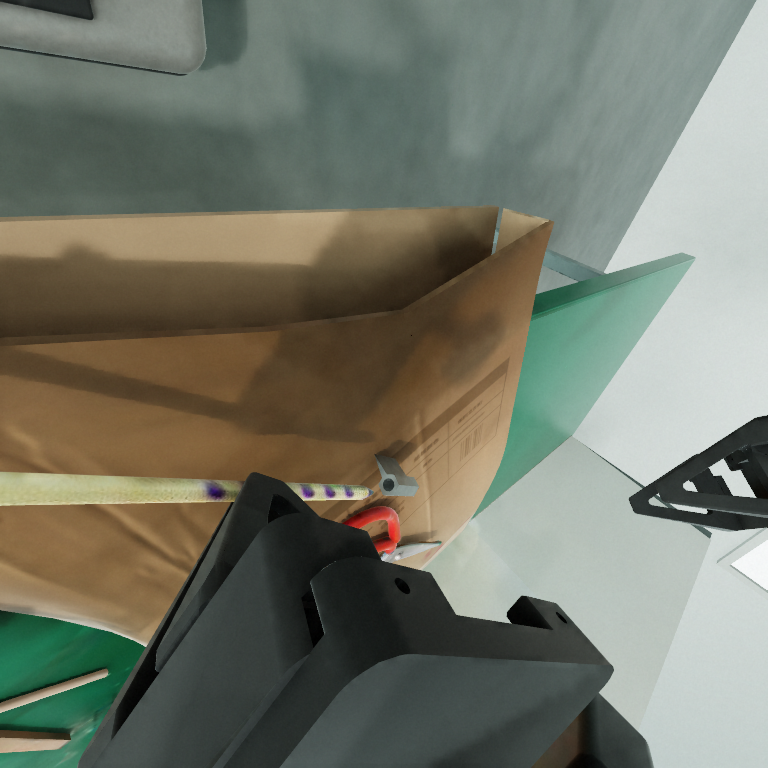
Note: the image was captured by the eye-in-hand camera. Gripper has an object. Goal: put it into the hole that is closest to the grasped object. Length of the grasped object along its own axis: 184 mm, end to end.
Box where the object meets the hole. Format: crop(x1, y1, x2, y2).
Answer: crop(330, 430, 430, 530)
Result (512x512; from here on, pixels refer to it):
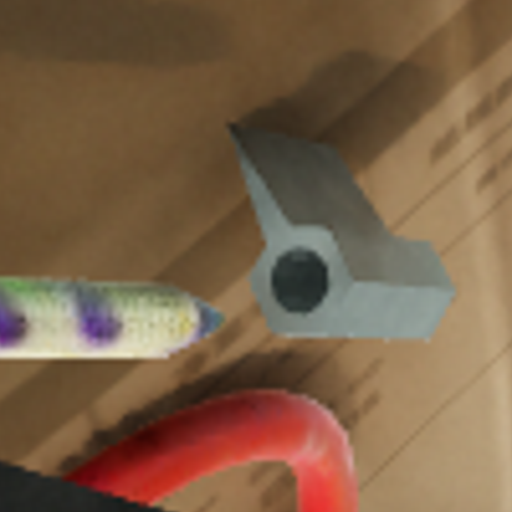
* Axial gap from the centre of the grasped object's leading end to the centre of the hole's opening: 28 mm

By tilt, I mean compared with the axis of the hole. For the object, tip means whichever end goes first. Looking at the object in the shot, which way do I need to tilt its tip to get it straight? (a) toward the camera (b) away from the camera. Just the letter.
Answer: b

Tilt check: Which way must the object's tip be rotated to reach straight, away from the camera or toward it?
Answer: The tip must be rotated 3° away from the camera.
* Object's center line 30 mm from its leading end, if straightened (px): (66, 313)
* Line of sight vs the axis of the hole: 27°
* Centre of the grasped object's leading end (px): (218, 320)
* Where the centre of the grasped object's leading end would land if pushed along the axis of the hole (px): (332, 325)

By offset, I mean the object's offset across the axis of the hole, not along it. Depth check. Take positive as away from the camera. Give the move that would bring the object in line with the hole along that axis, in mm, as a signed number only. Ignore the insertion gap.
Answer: +5

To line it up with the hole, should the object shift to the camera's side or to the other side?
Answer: the other side
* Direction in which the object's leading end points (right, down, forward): [0.51, 0.24, 0.83]

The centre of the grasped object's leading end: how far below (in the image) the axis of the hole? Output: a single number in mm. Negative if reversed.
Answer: 5

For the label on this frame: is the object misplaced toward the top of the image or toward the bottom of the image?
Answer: Bottom
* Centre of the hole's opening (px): (300, 280)
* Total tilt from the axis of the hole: 3°
